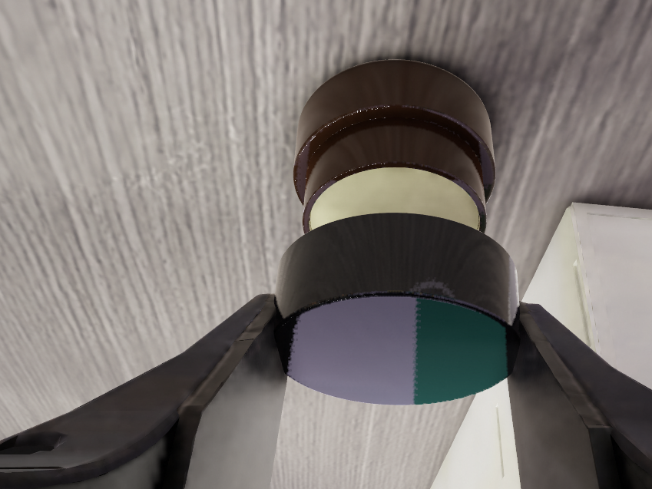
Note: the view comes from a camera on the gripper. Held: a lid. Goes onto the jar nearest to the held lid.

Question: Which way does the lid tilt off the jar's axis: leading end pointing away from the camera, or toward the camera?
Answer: Toward
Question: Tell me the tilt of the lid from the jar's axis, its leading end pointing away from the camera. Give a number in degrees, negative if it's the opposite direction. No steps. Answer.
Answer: -5
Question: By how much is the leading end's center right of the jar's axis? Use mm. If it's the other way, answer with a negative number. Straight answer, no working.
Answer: 0.4
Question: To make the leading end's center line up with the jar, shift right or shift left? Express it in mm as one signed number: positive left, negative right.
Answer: 0.4
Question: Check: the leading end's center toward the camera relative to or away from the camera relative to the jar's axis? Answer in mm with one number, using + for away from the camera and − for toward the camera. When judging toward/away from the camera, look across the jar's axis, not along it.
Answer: -10.3
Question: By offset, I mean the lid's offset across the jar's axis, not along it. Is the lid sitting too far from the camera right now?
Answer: No
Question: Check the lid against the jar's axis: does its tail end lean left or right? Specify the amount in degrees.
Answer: Left, 1°
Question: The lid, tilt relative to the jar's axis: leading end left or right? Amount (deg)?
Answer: Right, 1°
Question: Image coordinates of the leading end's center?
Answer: (396, 282)
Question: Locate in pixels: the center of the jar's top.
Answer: (394, 227)
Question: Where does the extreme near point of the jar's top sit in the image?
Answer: (393, 161)
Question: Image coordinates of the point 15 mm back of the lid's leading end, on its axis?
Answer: (395, 354)
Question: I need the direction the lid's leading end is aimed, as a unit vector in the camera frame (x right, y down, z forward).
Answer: [0.03, -0.85, 0.53]
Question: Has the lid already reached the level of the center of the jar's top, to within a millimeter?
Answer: No
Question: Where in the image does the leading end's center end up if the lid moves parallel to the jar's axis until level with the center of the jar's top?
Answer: (396, 195)
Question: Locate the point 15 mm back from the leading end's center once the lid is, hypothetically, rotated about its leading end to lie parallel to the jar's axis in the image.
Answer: (397, 350)
